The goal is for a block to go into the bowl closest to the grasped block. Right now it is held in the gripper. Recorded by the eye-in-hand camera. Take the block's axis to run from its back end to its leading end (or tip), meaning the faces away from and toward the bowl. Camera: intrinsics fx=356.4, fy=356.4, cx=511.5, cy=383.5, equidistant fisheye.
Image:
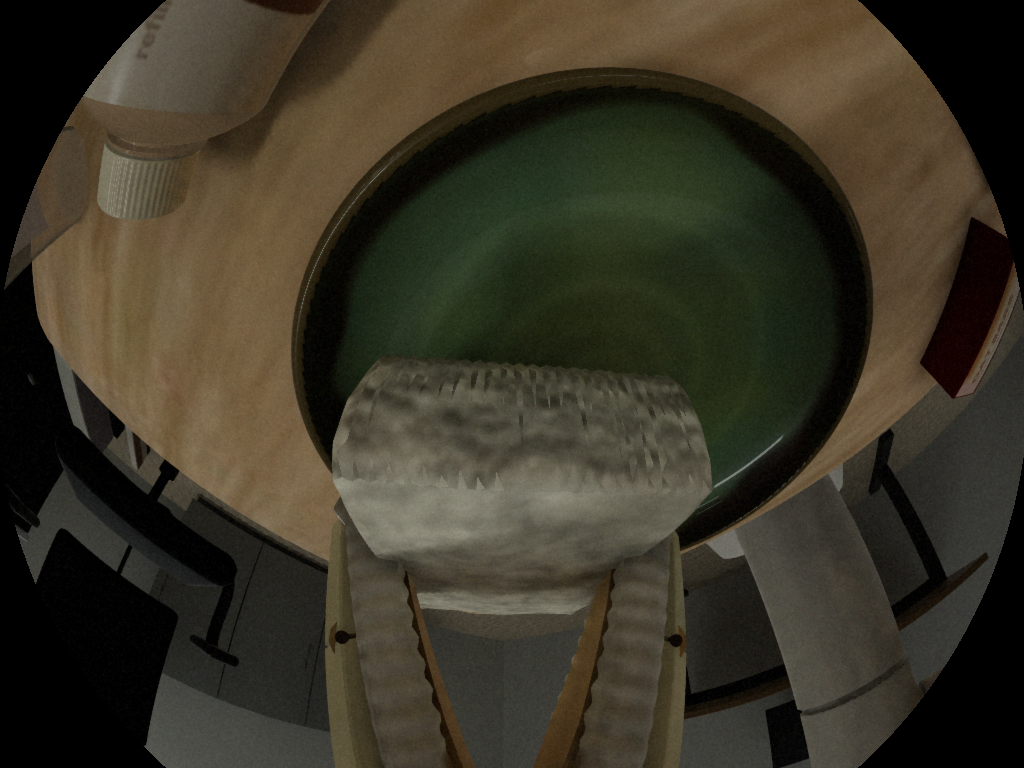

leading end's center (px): (510, 494)
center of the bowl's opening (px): (621, 451)
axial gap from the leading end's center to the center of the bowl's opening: 7 mm
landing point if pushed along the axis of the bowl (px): (510, 475)

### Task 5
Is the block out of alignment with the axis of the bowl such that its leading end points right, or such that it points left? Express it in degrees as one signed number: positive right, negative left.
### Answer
1

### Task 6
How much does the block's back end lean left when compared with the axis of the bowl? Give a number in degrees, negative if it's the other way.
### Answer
1

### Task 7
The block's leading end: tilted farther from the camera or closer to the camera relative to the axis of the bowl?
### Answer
closer

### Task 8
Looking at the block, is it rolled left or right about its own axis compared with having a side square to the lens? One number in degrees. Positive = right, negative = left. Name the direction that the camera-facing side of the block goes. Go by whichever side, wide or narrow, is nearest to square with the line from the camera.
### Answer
5

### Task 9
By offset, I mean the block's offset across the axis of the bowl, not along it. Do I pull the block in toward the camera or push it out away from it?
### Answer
Pull it in toward the camera, 5 mm.

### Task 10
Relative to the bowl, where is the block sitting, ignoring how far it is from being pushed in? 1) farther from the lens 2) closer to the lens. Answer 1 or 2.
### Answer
1
